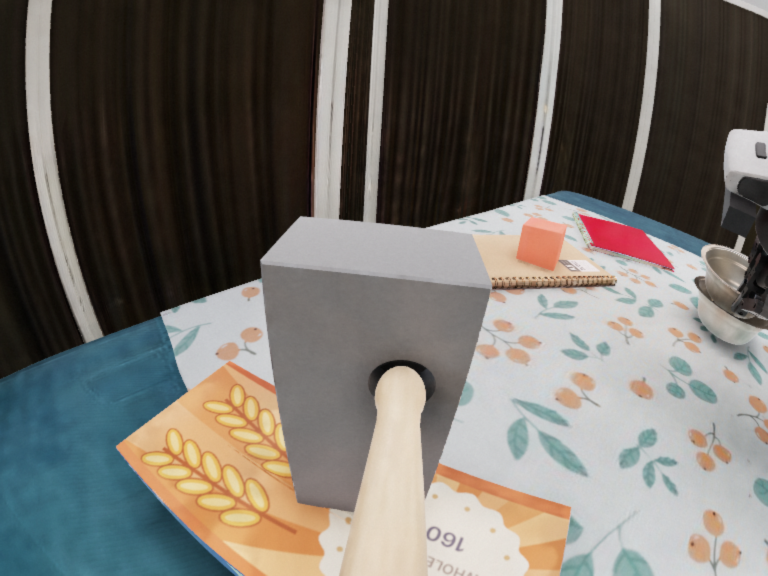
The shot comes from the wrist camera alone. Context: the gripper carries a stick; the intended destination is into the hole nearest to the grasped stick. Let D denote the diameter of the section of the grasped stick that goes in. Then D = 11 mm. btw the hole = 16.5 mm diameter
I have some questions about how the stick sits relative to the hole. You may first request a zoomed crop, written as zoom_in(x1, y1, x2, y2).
zoom_in(260, 240, 520, 500)
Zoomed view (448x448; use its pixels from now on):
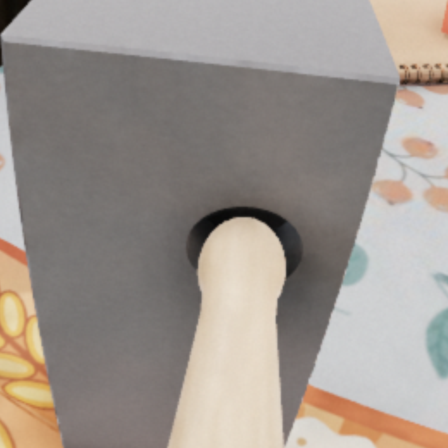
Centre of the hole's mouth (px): [244, 251]
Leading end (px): [245, 225]
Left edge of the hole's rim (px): [185, 247]
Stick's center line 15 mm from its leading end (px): [237, 319]
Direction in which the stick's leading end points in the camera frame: [0.09, -0.59, 0.80]
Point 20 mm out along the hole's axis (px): [236, 366]
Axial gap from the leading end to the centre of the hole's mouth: 1 mm
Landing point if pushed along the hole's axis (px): [245, 220]
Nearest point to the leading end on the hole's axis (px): [243, 255]
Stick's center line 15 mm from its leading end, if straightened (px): [240, 310]

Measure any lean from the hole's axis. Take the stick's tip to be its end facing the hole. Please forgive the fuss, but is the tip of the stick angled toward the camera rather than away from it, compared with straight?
Yes

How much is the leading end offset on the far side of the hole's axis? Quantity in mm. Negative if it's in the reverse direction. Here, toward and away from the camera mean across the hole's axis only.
-6

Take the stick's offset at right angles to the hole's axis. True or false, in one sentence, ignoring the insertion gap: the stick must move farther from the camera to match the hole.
True, it must move farther from the camera.
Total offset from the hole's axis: 6 mm
